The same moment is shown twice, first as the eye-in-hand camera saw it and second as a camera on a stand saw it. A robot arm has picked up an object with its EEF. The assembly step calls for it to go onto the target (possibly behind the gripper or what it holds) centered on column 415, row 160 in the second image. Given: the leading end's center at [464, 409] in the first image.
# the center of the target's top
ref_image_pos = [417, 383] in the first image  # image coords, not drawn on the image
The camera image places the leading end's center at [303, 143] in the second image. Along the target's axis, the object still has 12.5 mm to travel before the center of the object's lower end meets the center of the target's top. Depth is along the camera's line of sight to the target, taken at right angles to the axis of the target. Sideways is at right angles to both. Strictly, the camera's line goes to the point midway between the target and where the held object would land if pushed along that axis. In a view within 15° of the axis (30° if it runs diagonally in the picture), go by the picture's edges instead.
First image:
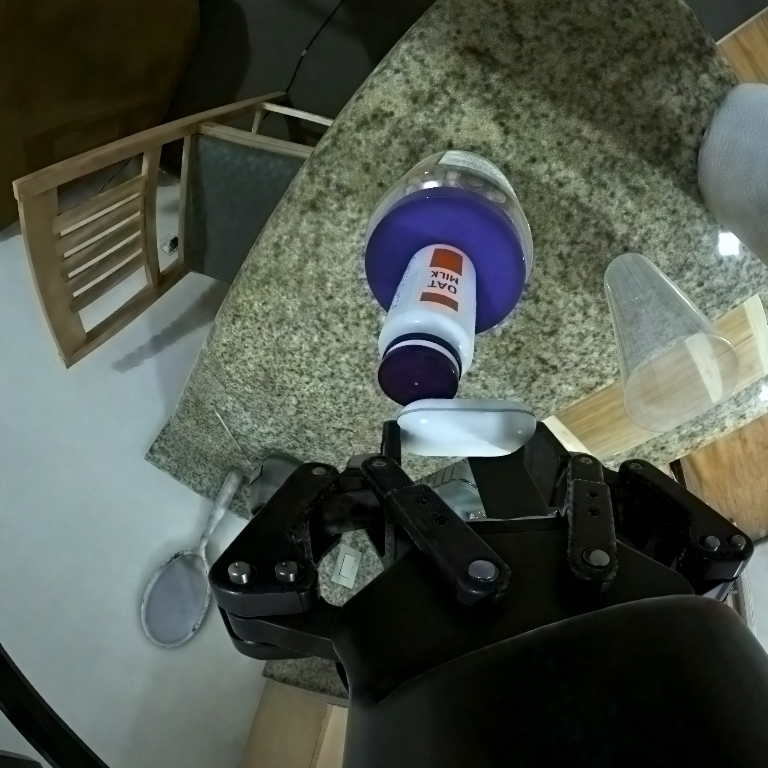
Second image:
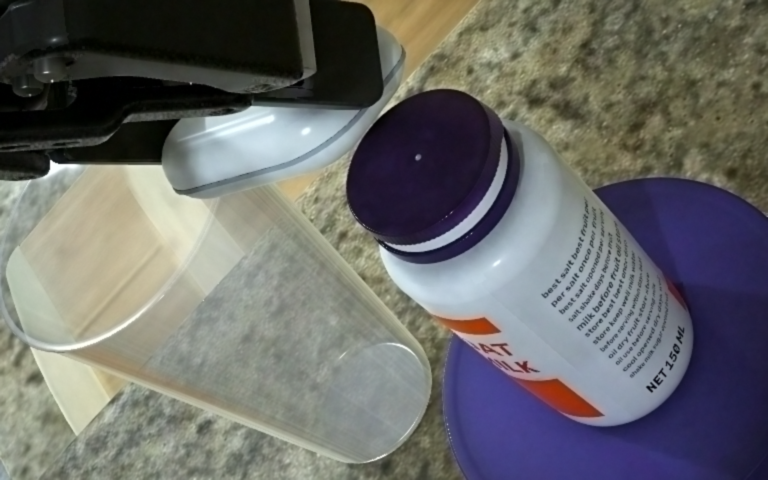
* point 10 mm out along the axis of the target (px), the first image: [413, 398]
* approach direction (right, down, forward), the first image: [0.22, -0.69, 0.69]
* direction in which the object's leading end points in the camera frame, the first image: [0.04, -0.93, 0.37]
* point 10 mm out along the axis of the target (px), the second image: [392, 137]
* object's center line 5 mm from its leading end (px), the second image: [291, 126]
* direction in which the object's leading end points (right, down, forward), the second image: [0.53, 0.75, 0.40]
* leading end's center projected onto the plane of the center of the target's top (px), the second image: [333, 169]
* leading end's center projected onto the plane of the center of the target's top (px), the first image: [466, 390]
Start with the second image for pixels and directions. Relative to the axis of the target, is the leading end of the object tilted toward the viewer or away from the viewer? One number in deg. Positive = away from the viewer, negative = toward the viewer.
-22
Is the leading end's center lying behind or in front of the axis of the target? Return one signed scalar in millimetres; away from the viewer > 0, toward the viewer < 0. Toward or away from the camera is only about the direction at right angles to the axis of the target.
18.4
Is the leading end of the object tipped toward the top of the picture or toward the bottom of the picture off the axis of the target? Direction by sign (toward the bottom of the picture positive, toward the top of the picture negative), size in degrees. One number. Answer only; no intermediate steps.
12
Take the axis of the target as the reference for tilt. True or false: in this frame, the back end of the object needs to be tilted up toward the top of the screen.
False
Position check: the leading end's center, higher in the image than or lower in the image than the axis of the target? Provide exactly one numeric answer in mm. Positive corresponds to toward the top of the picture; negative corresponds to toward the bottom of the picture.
-14.3
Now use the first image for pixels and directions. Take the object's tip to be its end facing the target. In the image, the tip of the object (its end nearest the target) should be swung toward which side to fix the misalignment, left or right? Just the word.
right
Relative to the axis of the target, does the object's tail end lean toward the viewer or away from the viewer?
away
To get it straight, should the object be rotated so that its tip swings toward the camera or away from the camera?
Away from the camera
